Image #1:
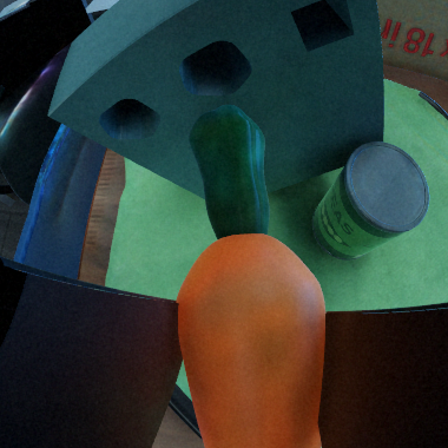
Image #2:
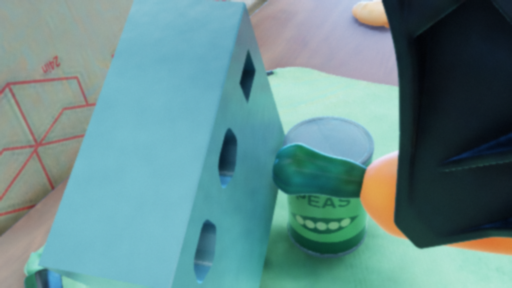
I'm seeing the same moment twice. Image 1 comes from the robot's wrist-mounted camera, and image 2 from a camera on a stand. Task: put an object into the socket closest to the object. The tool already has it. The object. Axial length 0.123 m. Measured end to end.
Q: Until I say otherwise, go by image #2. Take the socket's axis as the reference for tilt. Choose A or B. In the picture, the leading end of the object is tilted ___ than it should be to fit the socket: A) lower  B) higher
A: B
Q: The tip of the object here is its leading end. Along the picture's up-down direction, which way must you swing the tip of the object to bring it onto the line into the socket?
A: Downward
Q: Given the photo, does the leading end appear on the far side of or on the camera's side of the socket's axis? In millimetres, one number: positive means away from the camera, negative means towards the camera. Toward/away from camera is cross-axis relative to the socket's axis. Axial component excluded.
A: -0.4
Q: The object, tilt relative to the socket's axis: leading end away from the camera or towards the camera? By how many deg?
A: 2° towards
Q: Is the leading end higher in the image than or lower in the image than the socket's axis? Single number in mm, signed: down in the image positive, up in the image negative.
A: 0.7
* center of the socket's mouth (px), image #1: [216, 71]
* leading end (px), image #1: [222, 116]
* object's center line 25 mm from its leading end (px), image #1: [237, 214]
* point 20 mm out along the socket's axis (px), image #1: [227, 125]
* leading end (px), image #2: [274, 165]
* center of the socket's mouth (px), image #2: [228, 157]
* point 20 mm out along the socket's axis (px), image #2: [284, 164]
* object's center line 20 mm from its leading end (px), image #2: [333, 176]
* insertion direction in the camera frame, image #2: [-0.96, -0.11, 0.25]
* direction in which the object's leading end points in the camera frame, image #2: [-0.96, -0.18, 0.22]
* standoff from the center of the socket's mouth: 16.9 mm
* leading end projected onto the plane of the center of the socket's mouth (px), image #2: [227, 159]
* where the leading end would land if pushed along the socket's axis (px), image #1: [213, 72]
